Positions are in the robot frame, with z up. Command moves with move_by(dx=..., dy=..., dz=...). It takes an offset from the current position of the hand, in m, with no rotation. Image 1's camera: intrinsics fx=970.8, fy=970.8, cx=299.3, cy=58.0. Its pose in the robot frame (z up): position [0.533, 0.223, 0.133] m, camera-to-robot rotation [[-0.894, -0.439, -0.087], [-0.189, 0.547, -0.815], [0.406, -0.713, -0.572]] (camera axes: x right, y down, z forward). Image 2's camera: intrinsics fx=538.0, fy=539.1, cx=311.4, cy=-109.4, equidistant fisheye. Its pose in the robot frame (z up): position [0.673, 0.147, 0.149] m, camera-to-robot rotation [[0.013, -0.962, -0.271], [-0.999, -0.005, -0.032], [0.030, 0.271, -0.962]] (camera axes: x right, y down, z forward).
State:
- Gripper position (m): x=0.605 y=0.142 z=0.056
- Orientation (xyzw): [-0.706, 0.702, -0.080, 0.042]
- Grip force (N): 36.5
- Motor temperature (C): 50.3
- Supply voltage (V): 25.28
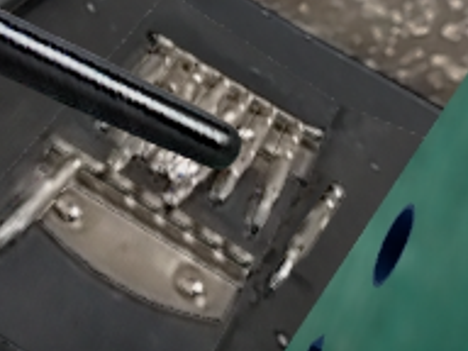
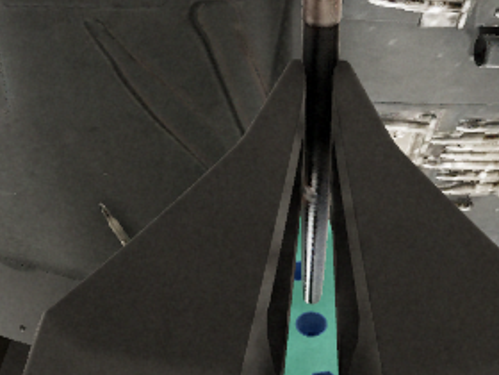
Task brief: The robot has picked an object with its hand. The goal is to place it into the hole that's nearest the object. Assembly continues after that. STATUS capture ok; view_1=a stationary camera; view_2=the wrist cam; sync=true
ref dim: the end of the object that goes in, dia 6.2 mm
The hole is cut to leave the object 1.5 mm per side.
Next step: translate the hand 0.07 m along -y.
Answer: move_by(dx=0.000, dy=-0.070, dz=0.000)
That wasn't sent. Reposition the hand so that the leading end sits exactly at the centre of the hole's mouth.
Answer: move_by(dx=-0.020, dy=0.000, dz=-0.002)
